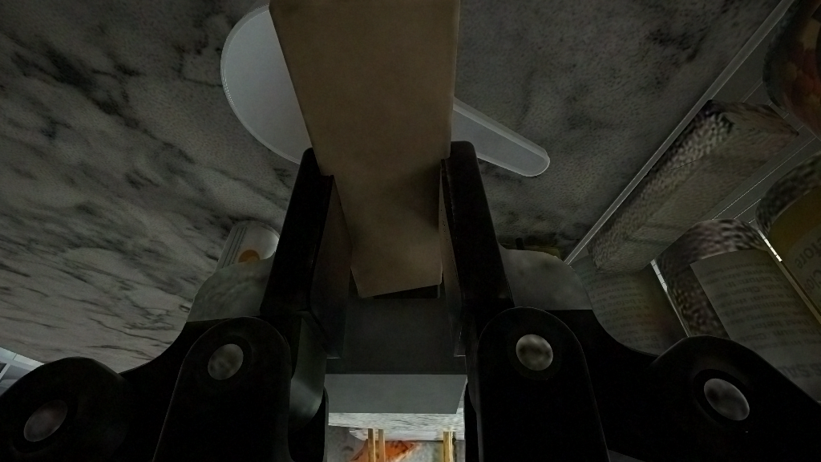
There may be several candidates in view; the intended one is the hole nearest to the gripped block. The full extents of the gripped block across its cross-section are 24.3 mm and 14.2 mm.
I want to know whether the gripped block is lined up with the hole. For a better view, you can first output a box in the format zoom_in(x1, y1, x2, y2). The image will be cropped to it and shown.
zoom_in(180, 0, 620, 440)
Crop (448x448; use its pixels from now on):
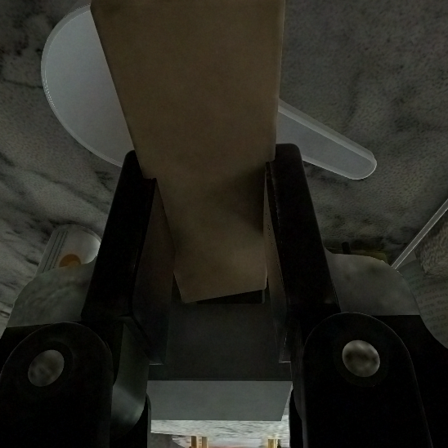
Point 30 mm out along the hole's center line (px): [214, 220]
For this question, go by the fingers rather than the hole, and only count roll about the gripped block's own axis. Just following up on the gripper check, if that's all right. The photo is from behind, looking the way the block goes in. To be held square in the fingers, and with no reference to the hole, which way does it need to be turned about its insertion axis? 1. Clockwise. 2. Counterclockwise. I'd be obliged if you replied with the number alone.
1
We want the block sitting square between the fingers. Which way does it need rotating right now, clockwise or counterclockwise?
It needs rotating clockwise, by 8.3°.
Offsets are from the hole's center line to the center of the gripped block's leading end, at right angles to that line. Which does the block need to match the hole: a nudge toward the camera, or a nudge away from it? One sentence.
It needs a nudge away from the camera.
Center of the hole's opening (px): [223, 281]
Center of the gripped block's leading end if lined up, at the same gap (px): [221, 272]
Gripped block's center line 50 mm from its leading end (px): [204, 136]
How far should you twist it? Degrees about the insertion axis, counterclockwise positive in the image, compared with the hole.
-11.0
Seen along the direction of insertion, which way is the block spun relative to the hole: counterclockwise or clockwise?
It's spun counterclockwise.
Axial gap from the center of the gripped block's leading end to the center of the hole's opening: 5.7 mm
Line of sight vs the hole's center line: 30.4 deg
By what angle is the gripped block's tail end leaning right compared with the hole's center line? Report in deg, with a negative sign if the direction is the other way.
+0.9
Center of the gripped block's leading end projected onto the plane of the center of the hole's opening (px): [223, 285]
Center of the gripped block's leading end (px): [221, 276]
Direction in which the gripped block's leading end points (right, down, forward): [0.04, 0.62, 0.78]
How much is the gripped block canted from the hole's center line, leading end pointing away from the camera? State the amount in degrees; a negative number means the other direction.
-0.9
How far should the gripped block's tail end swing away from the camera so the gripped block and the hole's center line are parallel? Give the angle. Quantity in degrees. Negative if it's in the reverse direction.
-0.9
